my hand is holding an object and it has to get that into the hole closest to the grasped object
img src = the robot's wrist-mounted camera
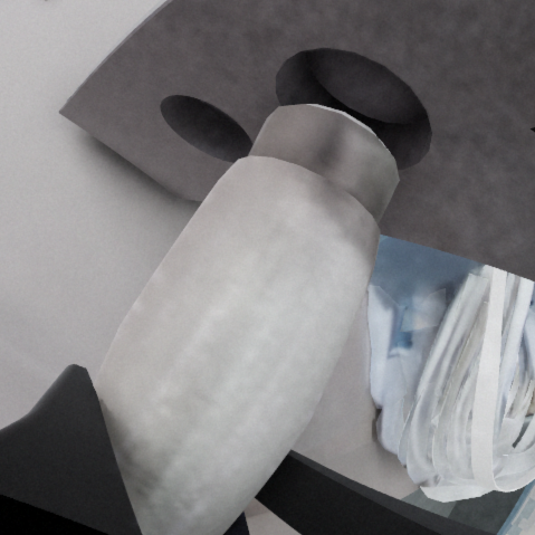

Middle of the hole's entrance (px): (350, 116)
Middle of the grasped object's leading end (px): (336, 143)
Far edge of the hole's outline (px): (331, 153)
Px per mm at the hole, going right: 5.8
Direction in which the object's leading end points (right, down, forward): [0.47, -0.88, -0.09]
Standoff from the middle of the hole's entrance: 8.3 mm
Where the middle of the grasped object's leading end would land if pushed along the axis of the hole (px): (353, 110)
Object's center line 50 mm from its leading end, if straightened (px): (174, 427)
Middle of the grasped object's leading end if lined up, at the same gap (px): (333, 149)
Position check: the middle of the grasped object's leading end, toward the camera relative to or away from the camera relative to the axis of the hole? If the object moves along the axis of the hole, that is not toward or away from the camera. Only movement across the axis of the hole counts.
Toward
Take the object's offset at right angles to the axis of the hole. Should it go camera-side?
No.
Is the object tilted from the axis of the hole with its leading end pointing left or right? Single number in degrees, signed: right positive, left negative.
-1
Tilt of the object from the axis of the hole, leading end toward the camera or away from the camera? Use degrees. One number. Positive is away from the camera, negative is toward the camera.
-4
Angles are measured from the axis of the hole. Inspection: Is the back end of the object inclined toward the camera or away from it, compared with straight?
The back end is inclined 4° away from the camera.
